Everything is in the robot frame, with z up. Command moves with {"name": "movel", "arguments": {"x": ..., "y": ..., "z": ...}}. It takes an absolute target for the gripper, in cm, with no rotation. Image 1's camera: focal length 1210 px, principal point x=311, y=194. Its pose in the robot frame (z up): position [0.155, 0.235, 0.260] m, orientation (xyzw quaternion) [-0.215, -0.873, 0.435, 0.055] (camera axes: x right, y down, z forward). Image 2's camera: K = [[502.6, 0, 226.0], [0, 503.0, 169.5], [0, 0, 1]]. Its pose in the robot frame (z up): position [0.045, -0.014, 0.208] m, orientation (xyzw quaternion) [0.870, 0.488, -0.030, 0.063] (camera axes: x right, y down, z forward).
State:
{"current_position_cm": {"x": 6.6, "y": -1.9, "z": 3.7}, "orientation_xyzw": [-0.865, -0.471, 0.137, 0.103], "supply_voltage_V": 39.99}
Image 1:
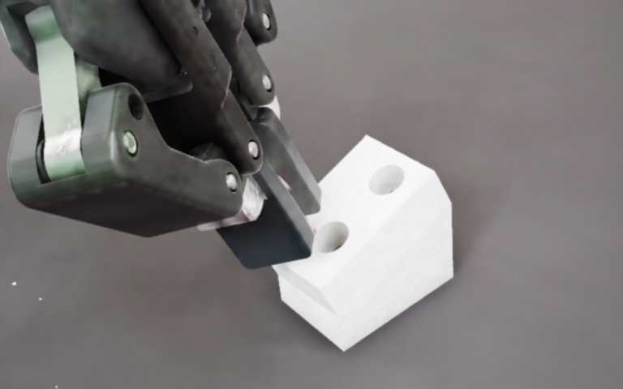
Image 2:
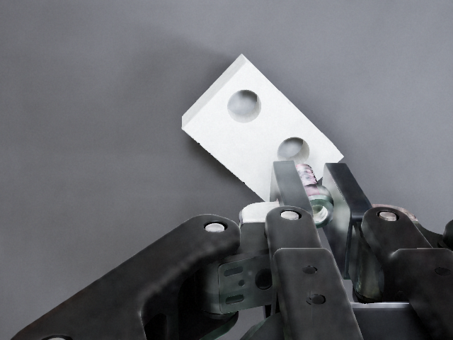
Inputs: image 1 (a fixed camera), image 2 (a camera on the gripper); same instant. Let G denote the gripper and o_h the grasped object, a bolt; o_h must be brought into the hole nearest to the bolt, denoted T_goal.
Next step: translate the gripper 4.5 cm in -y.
{"name": "movel", "arguments": {"x": 6.6, "y": -6.4, "z": 3.7}}
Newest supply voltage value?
39.99 V
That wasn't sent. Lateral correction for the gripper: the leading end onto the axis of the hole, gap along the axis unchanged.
{"name": "movel", "arguments": {"x": 6.0, "y": -1.8, "z": 3.9}}
